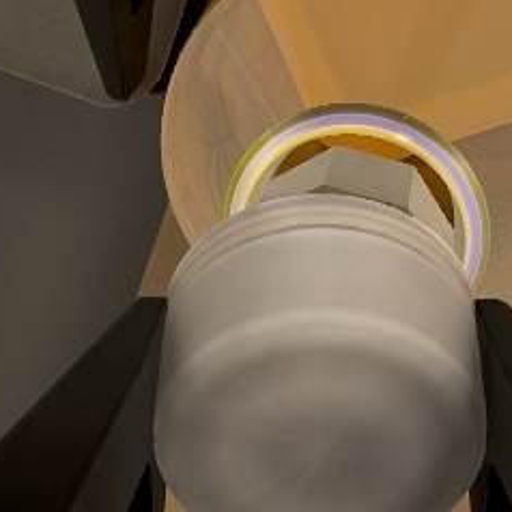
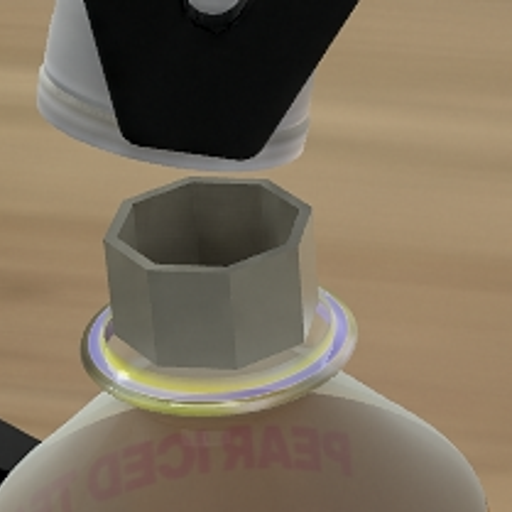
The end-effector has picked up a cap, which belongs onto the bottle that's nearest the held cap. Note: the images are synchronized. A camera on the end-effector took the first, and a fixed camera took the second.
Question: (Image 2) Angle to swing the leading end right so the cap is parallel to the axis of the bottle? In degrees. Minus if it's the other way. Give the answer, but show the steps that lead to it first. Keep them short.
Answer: Leading end at (171, 122)
10 mm back along its center line: (185, 36)
If it were straight, that would be at (163, 39)
The difference has a component of 22.5 px right
At about 9.21 px/mm, that's 22.5 / 9.21 = 2.4 mm
Its tail end leans asin(2.4 / 10) = 14° that way, so its leading end points left
Answer: 14
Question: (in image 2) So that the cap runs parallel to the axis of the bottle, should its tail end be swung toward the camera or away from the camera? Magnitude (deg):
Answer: Toward, 8°
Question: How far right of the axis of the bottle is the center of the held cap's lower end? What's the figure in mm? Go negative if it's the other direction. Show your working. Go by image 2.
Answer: Leading end at (171, 122), bottle at (208, 223)
Gap along the axis ≈ 13.1 mm
Pushed straight on, it lands at (180, 227)
Its miss has a component of 28.1 px left
Scale that way ≈ 8.86 px/mm
Offset = 28.1 / 8.86 = 3.2 mm
Answer: -3.2
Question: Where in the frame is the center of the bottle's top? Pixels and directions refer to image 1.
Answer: (340, 289)
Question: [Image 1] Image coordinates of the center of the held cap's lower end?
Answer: (320, 321)
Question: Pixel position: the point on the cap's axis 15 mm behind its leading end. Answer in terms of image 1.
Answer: (320, 443)
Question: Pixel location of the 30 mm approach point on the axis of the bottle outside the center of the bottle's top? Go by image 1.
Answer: (297, 454)
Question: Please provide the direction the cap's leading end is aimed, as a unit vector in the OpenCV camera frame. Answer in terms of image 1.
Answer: [-0.02, -0.45, 0.89]
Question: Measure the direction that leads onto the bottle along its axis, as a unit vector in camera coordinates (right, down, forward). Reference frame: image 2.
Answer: [0.04, 0.83, 0.55]
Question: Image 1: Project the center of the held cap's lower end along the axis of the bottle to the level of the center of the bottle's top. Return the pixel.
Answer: (336, 262)
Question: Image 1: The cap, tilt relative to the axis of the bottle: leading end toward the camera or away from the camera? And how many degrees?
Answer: Toward, 12°
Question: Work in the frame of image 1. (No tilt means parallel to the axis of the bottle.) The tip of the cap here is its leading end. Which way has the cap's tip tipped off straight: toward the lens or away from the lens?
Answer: Toward the lens, by 12°.
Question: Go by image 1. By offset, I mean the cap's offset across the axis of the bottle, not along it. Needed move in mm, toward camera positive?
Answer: -3.0 mm
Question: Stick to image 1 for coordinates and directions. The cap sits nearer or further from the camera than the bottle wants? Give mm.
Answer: Nearer, 3.0 mm.
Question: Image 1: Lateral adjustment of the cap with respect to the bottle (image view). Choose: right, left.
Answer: Right
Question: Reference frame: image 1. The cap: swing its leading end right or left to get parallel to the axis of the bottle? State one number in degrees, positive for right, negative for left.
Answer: 11
